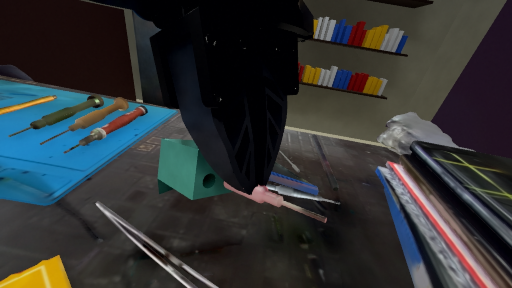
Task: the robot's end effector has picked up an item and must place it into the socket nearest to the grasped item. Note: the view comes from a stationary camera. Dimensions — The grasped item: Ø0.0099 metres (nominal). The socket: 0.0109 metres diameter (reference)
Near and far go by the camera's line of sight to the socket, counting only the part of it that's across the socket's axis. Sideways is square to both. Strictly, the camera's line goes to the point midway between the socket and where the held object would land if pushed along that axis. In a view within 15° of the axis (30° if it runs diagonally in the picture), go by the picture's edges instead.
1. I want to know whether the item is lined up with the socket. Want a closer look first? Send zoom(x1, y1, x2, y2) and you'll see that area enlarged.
zoom(190, 120, 290, 220)
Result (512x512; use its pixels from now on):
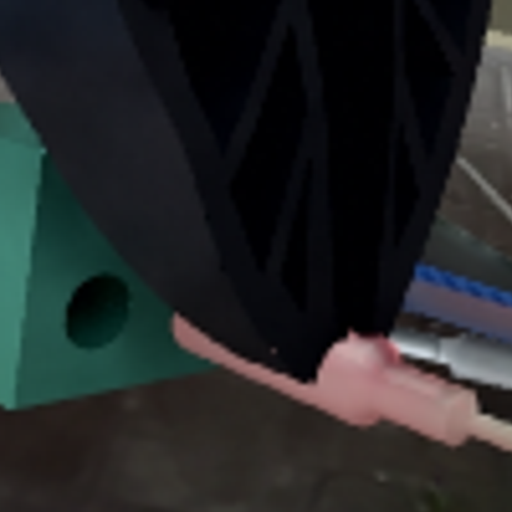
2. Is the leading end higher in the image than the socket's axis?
Yes
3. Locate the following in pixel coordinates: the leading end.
(202, 313)
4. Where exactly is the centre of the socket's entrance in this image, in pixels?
(98, 311)
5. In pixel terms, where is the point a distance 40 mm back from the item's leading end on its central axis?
(458, 416)
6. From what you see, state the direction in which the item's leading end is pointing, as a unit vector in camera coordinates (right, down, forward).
[-0.76, -0.15, 0.63]
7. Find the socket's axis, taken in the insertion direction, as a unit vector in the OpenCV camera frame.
[-0.74, -0.15, 0.65]
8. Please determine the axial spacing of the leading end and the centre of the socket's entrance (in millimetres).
17.3 mm
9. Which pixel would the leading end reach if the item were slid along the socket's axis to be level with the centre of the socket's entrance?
(122, 280)
